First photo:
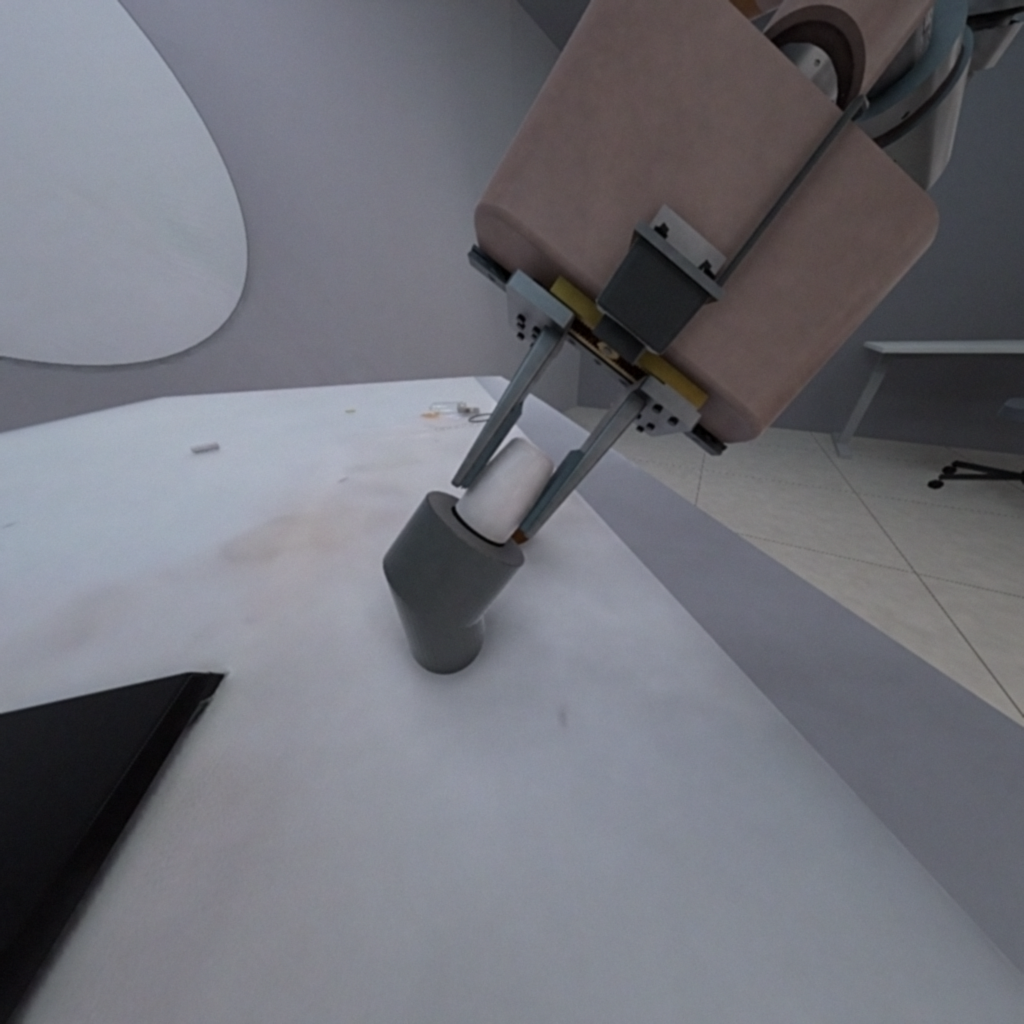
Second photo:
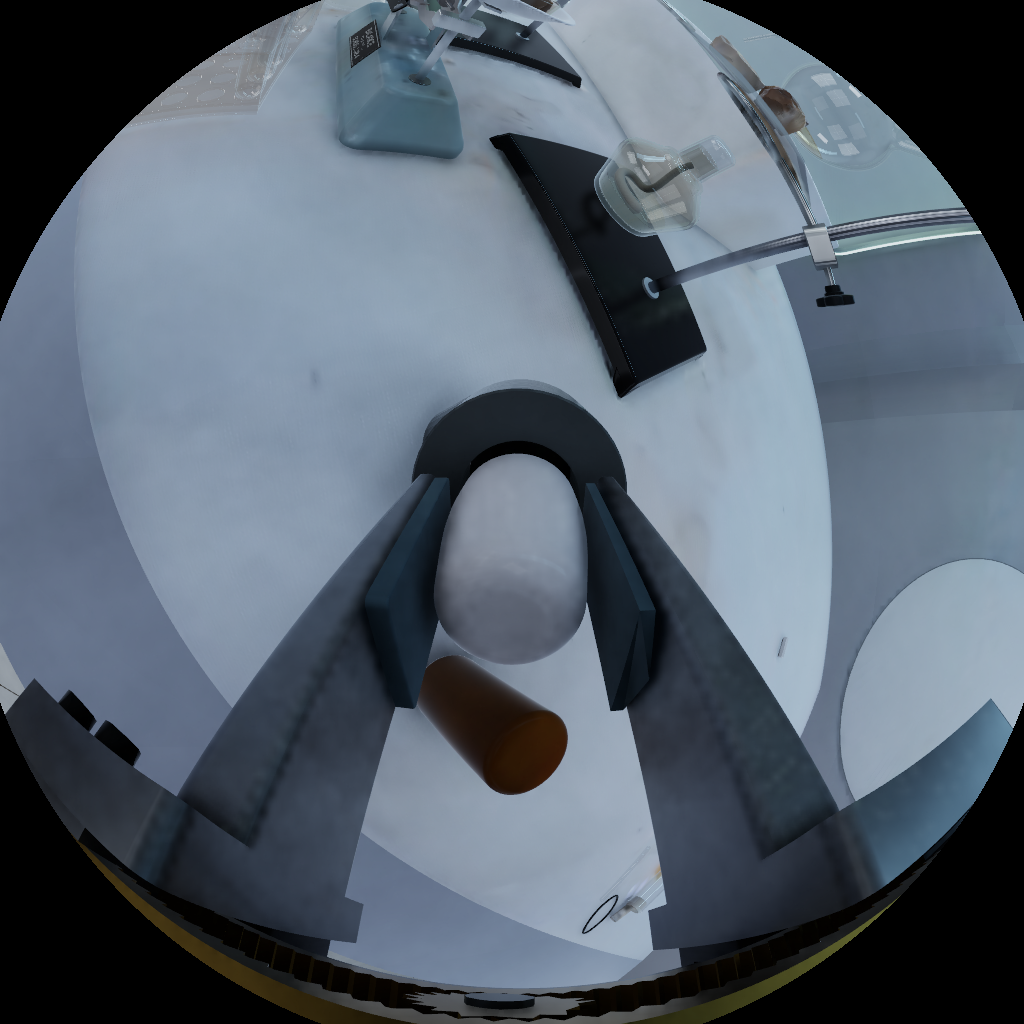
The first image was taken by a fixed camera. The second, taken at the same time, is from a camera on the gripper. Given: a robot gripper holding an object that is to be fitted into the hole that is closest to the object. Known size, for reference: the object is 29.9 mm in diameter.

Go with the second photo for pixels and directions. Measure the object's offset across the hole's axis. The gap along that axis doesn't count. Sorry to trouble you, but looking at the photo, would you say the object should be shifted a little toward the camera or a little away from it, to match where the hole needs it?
toward
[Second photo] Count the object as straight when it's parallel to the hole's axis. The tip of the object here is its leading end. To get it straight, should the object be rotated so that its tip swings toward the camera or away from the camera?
Toward the camera
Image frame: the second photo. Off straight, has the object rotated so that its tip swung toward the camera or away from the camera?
Away from the camera
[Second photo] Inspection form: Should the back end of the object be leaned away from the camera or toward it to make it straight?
The back end should be leaned 2° away from the camera.
